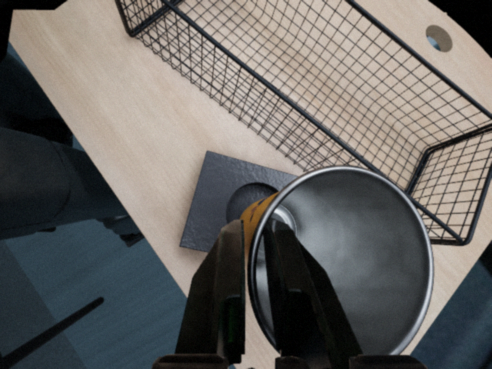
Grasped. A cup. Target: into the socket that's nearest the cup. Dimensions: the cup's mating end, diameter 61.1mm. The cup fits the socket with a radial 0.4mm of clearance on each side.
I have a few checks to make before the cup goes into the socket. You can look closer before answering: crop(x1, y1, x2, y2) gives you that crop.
crop(170, 149, 390, 369)
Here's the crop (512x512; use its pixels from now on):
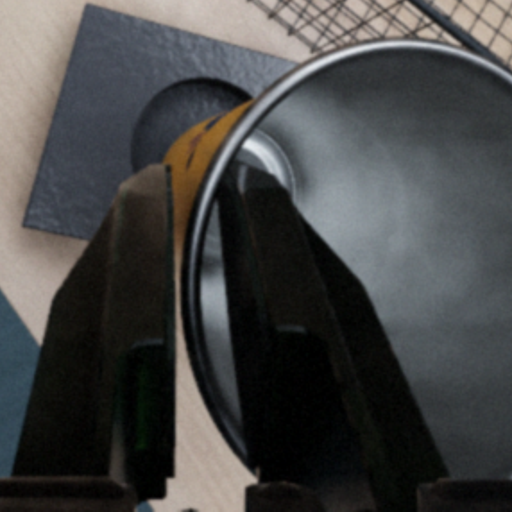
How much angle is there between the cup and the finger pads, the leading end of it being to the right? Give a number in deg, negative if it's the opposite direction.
-10
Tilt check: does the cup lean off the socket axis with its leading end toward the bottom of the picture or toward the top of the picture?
up
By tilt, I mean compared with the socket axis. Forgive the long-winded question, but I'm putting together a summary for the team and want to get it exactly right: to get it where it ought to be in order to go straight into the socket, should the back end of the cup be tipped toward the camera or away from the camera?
Away
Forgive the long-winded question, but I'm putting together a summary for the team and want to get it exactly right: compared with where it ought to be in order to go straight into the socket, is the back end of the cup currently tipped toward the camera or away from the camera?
Toward
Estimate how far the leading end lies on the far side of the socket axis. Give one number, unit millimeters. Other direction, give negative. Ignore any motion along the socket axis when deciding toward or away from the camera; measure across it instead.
+4.4
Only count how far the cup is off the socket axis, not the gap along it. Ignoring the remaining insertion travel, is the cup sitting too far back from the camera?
Yes.
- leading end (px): (228, 192)
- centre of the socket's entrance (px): (207, 152)
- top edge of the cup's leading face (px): (217, 118)
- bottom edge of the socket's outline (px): (222, 230)
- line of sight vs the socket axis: 16°
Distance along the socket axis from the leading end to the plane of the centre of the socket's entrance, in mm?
Unclear from this far: about 0 to 19 mm. A closer look would settle it.
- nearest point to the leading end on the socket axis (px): (209, 151)
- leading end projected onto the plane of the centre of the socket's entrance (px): (225, 192)
